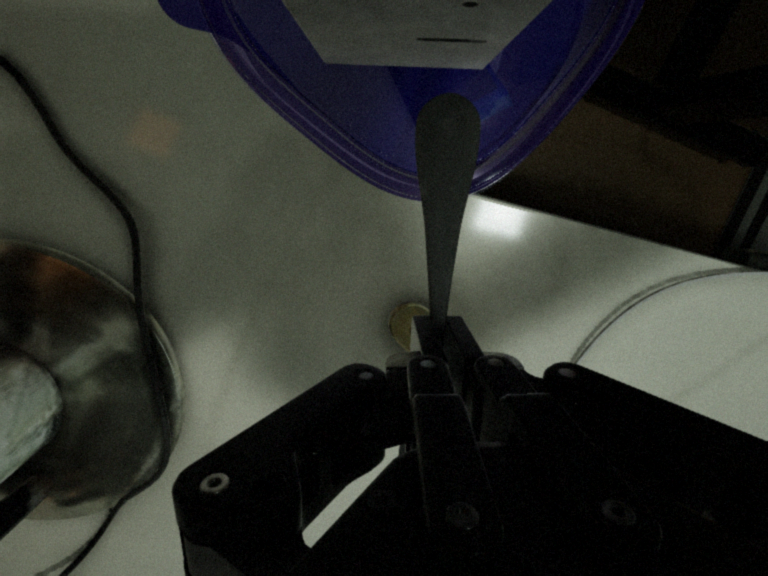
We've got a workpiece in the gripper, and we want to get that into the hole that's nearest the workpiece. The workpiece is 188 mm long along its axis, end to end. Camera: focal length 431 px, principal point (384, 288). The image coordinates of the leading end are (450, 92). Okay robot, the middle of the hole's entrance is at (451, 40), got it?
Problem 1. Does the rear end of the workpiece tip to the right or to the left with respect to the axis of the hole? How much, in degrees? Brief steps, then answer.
Leading end at (450, 92)
50 mm back along its center line: (441, 241)
If it were straight, that would be at (438, 240)
The difference has a component of 3.0 px to the right
At about 2.76 px/mm, that's 3.0 / 2.76 = 1.1 mm
Its rear end leans asin(1.1 / 50) = 1° that way, so its leading end points to the left
So: right, 1°
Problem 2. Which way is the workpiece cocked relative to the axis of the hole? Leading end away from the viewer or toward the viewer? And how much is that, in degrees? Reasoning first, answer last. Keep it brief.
Leading end at (450, 92)
50 mm back along its center line: (441, 241)
If it were straight, that would be at (438, 240)
The difference has a component of 1.0 px toward the viewer
At about 0.49 px/mm, that's 1.0 / 0.49 = 2.0 mm
Its rear end leans asin(2.0 / 50) = 2° that way, so its leading end points away from the viewer
So: away, 2°
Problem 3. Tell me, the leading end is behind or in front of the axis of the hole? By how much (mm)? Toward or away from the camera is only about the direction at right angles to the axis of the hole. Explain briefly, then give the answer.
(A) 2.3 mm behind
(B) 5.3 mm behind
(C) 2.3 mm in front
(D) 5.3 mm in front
Leading end at (450, 92), hole at (451, 40)
Gap along the axis ≈ 16.9 mm
Pushed straight in, it lands at (454, 35)
Its miss has a component of 4.4 px toward the viewer
Scale that way ≈ 0.83 px/mm
Offset = 4.4 / 0.83 = 5.3 mm
So: D
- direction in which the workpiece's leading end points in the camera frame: [0.02, -0.97, -0.25]
